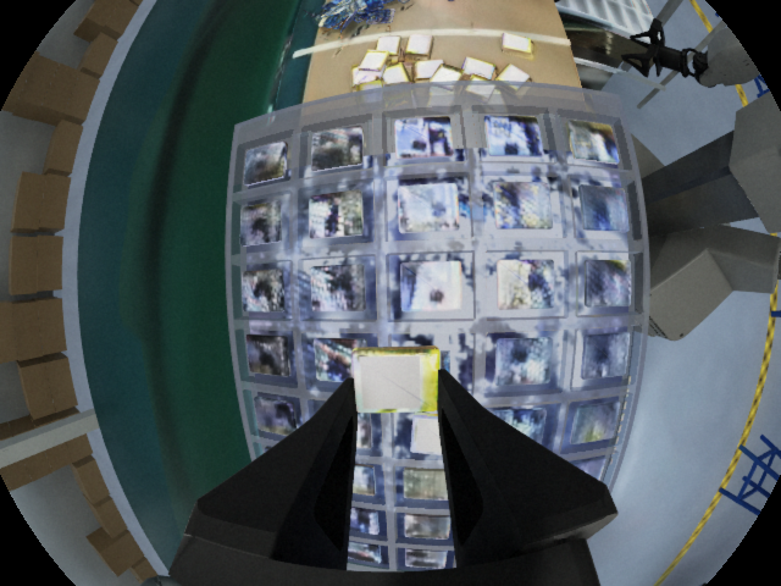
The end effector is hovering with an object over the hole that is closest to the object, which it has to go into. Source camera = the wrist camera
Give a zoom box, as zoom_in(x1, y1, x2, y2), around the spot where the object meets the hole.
zoom_in(280, 210, 530, 460)
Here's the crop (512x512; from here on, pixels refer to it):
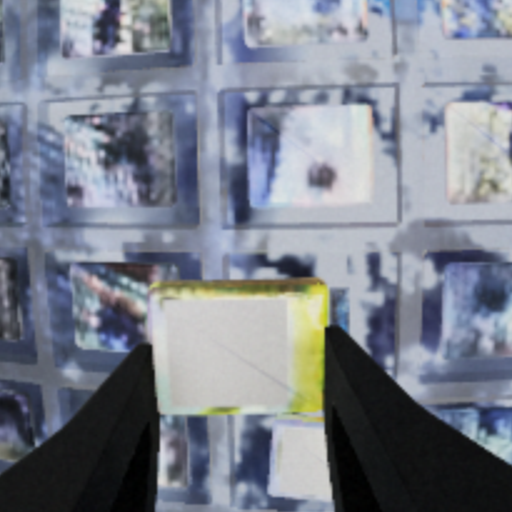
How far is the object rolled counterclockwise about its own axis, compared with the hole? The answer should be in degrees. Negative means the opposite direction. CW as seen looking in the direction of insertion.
-1
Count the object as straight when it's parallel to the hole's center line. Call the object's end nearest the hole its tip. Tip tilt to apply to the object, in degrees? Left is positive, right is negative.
-11°
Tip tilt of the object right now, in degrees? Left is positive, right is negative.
+11°
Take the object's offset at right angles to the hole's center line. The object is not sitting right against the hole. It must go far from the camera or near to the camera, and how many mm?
Far from the camera, by 5.4 mm.
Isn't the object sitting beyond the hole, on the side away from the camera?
No
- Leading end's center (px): (239, 343)
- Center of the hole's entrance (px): (311, 320)
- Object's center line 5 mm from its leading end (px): (239, 355)
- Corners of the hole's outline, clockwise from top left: (221, 252), (401, 251), (397, 384), (225, 381)
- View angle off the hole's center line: 18°
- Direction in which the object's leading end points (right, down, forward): [0.02, -0.14, 0.99]
